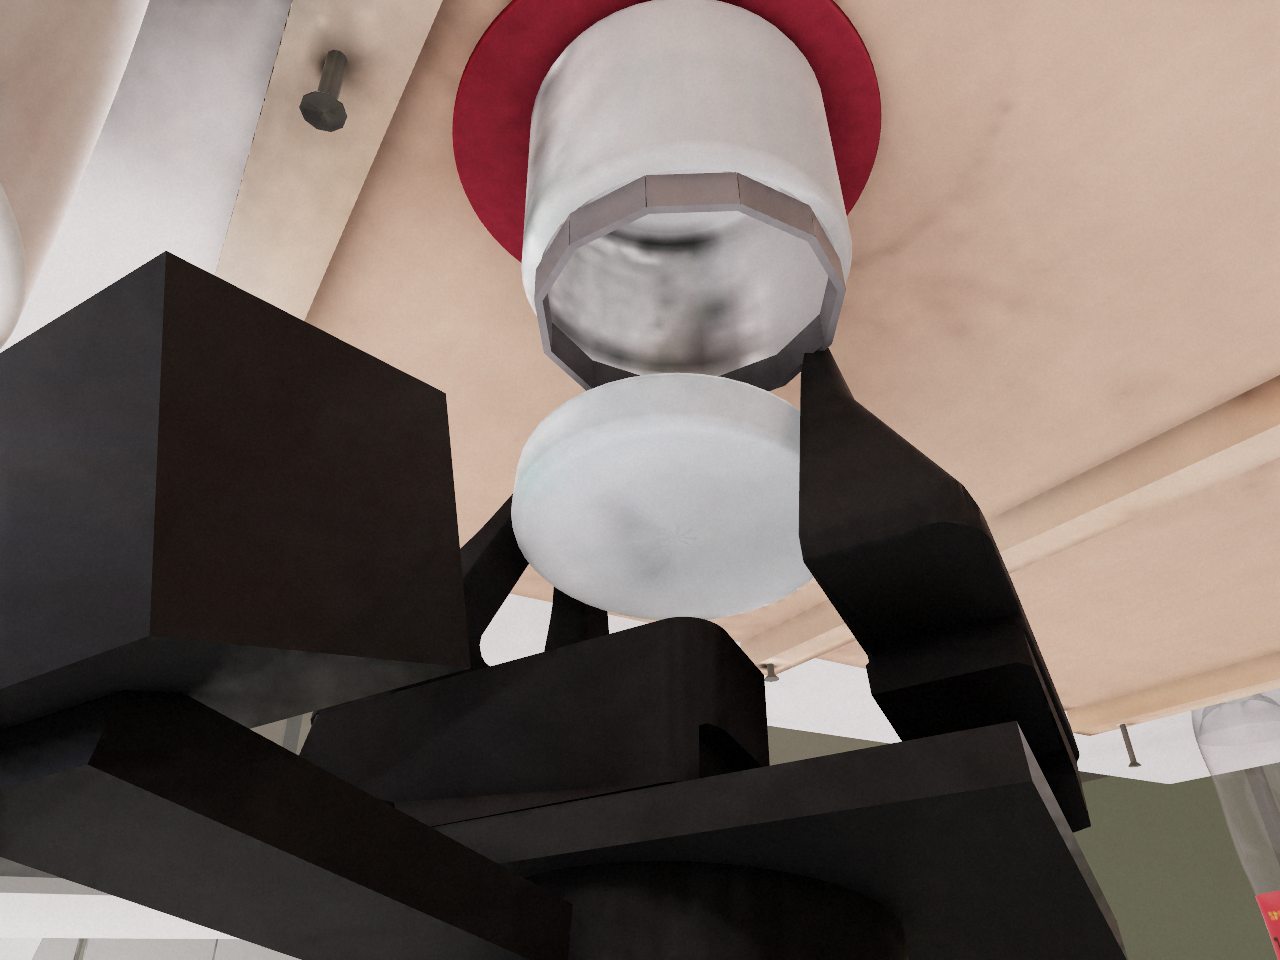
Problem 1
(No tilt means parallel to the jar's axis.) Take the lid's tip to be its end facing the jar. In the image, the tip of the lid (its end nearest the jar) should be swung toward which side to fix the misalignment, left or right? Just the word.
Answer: left
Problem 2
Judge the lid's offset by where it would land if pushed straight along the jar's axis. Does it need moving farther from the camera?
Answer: No.
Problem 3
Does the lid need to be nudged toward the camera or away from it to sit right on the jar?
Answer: Toward it
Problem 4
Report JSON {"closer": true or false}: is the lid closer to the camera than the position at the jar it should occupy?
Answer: {"closer": false}
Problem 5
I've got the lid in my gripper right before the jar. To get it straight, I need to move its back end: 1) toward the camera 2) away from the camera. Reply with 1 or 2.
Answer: 2
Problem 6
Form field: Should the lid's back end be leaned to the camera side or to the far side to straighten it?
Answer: The back end should be leaned 10° to the far side.
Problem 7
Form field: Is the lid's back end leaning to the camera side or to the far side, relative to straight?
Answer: The back end leans 10° to the camera side.
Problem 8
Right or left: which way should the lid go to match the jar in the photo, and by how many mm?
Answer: Right, 4 mm
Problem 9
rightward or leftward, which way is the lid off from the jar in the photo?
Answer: leftward
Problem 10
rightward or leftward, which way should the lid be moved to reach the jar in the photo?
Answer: rightward
